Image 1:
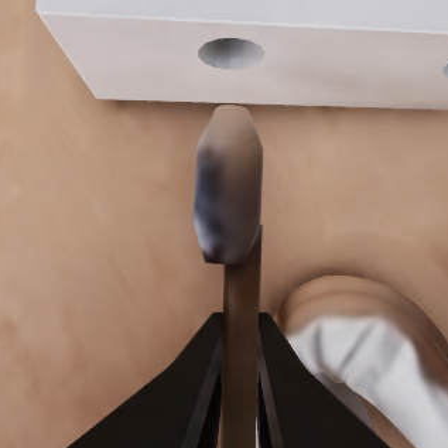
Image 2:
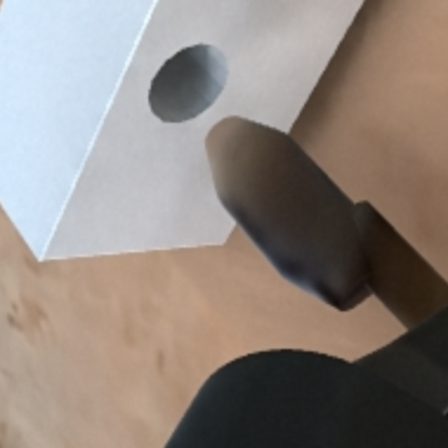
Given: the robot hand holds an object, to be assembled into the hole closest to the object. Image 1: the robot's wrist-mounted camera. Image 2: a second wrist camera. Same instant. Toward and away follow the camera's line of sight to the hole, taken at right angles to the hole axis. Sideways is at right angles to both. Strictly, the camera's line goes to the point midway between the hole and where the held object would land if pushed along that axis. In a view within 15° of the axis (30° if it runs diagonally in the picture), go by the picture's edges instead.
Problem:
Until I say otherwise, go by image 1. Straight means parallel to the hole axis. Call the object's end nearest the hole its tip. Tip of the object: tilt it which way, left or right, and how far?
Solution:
2° to the left
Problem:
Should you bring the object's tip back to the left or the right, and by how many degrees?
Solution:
The left, 2°
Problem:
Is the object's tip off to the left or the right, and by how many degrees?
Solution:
The right, 2°
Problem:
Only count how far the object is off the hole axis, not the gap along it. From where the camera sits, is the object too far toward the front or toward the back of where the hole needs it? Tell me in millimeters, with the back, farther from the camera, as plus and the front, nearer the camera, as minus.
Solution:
-4 mm
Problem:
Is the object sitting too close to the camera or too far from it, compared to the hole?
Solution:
Too close
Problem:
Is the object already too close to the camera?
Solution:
Yes
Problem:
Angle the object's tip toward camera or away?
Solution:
away
